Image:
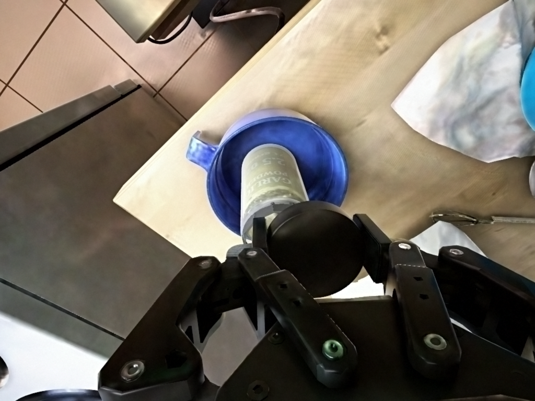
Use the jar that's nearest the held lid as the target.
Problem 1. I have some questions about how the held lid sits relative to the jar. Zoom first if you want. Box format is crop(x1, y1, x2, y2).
crop(200, 140, 400, 340)
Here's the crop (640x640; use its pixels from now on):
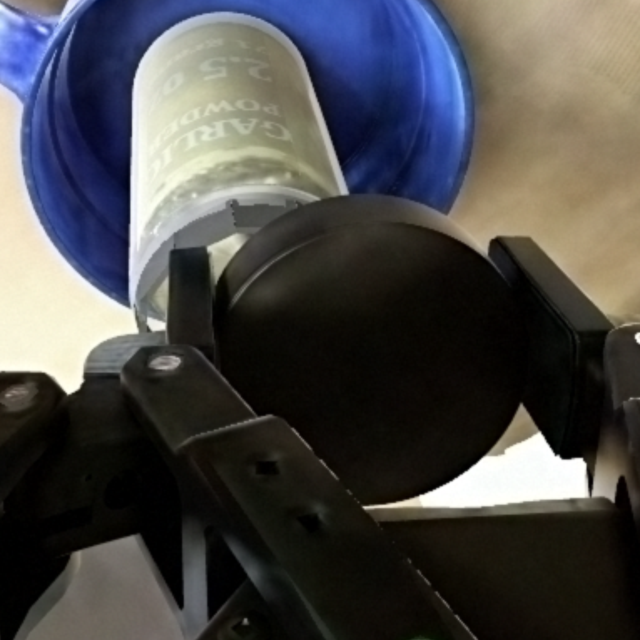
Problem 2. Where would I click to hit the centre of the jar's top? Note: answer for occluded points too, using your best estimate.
[258, 327]
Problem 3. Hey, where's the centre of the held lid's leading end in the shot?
[355, 333]
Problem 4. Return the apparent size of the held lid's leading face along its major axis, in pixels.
303 px
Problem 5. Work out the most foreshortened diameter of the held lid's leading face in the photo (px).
264 px
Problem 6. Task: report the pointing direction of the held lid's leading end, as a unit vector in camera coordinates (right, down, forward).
[-0.06, -0.33, 0.94]
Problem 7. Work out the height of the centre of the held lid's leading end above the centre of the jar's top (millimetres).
14.5 mm
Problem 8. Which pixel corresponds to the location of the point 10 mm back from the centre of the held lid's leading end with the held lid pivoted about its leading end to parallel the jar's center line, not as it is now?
[368, 372]
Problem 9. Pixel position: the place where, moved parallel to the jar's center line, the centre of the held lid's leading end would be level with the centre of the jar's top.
[339, 283]
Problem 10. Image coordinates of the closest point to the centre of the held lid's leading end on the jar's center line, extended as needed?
[268, 379]
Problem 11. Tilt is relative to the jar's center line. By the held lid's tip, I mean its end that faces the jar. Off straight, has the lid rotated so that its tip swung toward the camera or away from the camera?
Away from the camera
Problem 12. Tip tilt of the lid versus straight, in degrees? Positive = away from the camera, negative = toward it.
+11°
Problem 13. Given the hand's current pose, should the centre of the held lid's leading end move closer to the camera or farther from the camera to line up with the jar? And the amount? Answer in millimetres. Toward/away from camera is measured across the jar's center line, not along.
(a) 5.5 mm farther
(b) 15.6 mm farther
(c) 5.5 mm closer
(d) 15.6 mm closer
a
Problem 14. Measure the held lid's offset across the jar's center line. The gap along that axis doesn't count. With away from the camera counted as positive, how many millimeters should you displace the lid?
5.5 mm
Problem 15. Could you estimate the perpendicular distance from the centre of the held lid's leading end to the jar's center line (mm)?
17.5 mm
